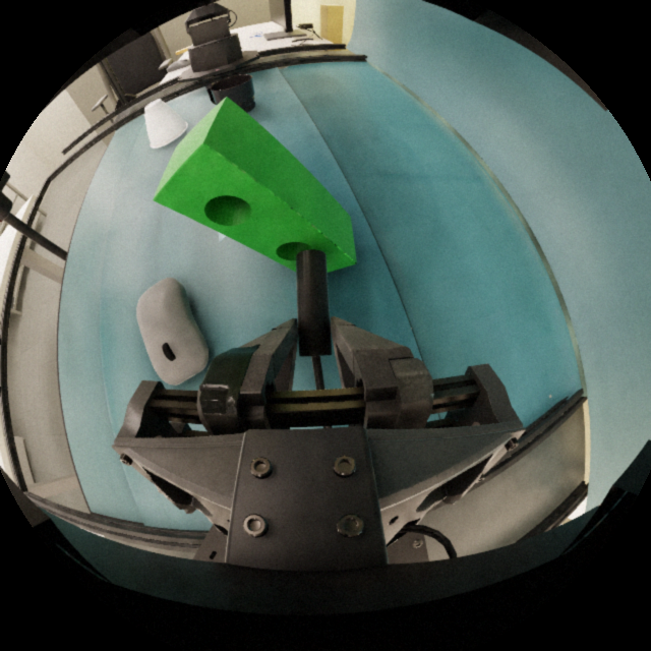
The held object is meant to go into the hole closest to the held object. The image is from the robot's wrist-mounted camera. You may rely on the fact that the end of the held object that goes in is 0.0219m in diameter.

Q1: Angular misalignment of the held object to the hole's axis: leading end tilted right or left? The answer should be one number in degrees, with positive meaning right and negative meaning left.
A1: 0
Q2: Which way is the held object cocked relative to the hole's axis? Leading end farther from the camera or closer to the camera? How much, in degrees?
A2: 5° closer
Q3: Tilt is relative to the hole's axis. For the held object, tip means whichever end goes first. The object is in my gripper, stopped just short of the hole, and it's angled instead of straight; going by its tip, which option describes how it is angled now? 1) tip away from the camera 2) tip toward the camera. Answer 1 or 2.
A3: 2
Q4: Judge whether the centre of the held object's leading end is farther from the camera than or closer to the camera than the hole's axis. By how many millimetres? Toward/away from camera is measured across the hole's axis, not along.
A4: 1 mm closer
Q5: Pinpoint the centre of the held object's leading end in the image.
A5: [310, 255]
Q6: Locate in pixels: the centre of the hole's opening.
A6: [294, 251]
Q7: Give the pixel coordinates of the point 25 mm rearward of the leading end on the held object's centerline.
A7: [312, 288]
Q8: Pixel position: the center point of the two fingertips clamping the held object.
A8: [313, 321]
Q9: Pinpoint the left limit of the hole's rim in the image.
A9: [275, 252]
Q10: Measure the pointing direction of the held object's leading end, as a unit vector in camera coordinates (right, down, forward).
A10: [-0.06, -0.99, 0.13]
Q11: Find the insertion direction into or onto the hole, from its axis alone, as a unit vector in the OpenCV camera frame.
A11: [-0.06, -0.97, 0.22]
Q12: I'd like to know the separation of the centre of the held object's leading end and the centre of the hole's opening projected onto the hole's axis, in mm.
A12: 4
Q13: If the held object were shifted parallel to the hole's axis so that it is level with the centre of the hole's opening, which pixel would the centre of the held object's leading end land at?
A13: [310, 250]
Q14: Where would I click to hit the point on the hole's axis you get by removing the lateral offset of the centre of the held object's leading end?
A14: [294, 256]
